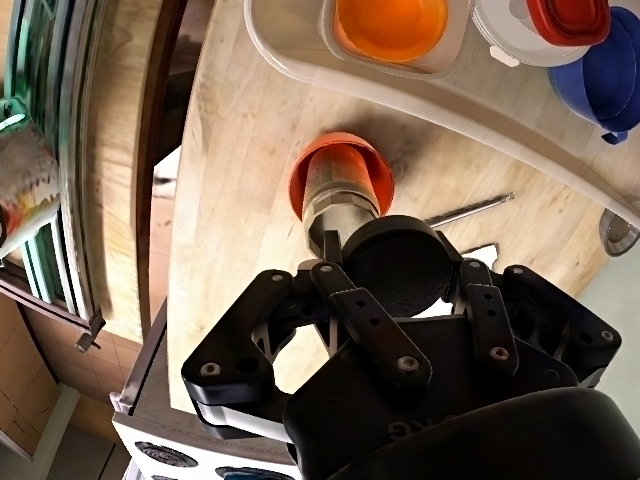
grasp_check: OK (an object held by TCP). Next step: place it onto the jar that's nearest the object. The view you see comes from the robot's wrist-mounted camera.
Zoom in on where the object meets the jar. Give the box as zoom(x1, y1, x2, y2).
zoom(250, 120, 520, 390)
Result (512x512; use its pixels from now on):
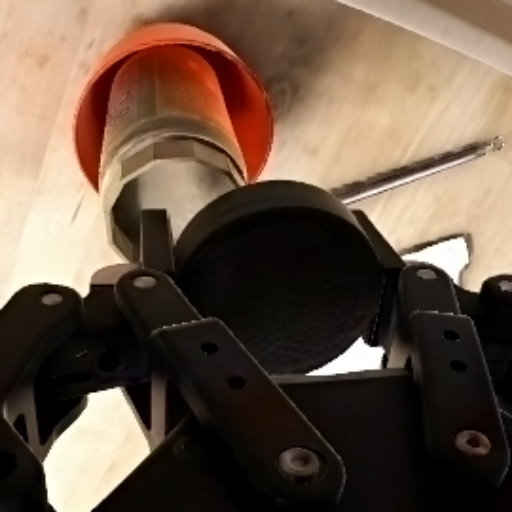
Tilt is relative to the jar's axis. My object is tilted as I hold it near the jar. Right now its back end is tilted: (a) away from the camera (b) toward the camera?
b
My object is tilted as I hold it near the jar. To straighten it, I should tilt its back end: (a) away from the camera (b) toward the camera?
a
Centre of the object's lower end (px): (268,269)
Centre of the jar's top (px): (178,222)
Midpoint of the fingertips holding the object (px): (250,238)
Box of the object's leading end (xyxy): [168, 177, 362, 346]
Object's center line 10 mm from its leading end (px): (276,292)
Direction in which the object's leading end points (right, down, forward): [0.00, -0.48, 0.88]
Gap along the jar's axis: 31.7 mm
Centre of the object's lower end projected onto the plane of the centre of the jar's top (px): (247,202)
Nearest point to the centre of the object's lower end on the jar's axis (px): (186,292)
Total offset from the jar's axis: 20.7 mm
